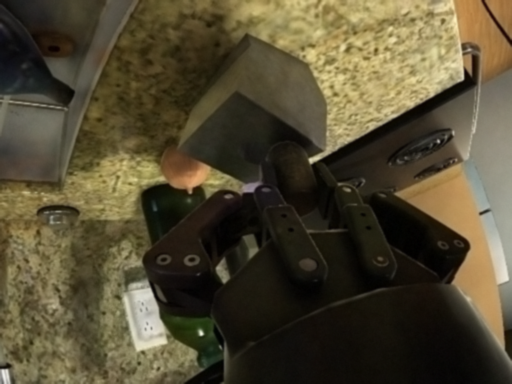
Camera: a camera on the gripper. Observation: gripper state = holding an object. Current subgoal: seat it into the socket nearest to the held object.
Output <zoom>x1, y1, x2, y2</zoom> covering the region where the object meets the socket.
<zoom>180, 80, 350, 250</zoom>
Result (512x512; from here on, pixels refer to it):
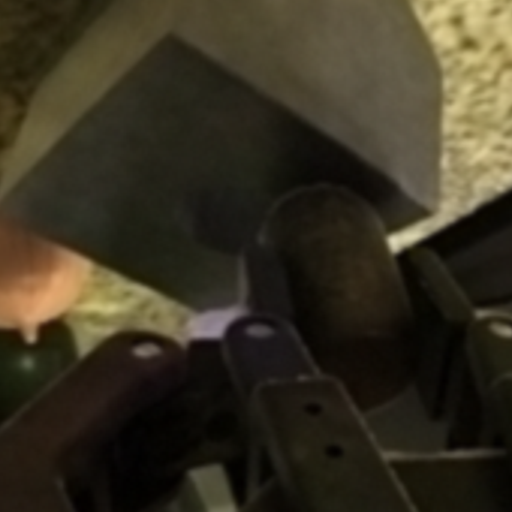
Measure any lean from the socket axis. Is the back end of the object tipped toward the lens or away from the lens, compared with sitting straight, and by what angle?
Toward the lens, 20°
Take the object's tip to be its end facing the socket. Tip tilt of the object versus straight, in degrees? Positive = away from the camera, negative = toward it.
+20°
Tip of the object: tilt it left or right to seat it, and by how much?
Right by 12°
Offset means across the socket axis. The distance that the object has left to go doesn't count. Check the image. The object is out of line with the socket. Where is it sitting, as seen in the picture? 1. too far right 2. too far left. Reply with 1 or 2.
1
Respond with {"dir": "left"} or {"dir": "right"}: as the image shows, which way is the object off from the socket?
{"dir": "right"}
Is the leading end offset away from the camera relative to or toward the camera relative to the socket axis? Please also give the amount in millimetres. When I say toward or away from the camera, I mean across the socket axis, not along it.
toward, 10.1 mm
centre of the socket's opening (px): (236,222)
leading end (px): (318,228)
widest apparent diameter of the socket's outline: 129 px
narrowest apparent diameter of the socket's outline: 68 px
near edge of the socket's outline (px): (239,185)
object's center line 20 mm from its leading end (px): (331,284)
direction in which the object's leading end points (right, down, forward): [-0.06, -0.72, 0.69]
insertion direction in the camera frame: [0.16, -0.90, 0.41]
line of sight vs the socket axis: 57 degrees
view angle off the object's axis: 40 degrees
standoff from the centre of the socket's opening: 4.2 mm
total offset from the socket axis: 22.4 mm
